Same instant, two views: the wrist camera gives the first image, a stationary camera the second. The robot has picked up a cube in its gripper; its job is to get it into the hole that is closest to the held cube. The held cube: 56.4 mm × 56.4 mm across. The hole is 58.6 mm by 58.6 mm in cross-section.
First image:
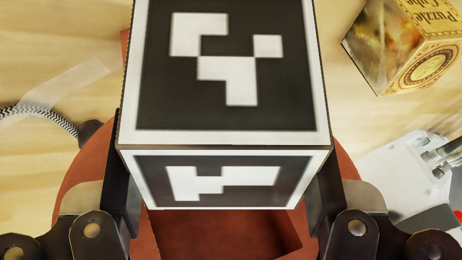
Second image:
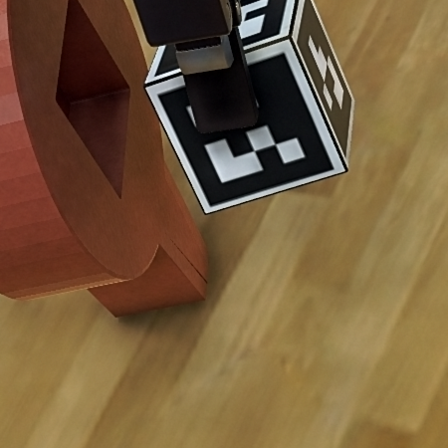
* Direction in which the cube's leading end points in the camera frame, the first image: [-0.04, 0.45, 0.89]
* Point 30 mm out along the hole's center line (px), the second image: (169, 75)
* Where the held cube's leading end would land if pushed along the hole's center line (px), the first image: (218, 174)
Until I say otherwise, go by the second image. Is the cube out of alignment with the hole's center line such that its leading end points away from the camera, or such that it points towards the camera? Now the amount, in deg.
0°
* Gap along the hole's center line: 30.4 mm
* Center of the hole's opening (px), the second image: (95, 93)
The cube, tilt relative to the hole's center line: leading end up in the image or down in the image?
Down
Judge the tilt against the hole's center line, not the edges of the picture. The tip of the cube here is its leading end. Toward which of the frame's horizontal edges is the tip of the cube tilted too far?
Toward the bottom edge
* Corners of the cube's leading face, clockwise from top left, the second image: (166, 22), (222, 144), (204, 216), (141, 86)
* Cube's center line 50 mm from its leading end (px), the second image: (308, 76)
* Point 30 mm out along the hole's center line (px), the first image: (218, 181)
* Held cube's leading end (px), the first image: (221, 142)
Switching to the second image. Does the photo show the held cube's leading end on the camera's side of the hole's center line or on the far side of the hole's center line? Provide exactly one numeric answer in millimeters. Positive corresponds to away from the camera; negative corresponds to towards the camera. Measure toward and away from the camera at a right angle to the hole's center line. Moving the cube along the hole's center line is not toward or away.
+5.8
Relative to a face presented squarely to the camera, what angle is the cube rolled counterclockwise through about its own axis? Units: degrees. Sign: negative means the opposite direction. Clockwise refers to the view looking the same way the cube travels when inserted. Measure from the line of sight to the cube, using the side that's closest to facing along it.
+23
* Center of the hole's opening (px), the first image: (216, 209)
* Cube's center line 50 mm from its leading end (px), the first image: (224, 71)
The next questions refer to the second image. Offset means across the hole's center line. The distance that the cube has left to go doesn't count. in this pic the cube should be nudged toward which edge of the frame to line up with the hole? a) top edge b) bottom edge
a
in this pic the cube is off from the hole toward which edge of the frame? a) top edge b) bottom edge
b
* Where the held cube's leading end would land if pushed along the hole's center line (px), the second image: (110, 134)
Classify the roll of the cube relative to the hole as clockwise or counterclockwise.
Clockwise
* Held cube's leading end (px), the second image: (184, 117)
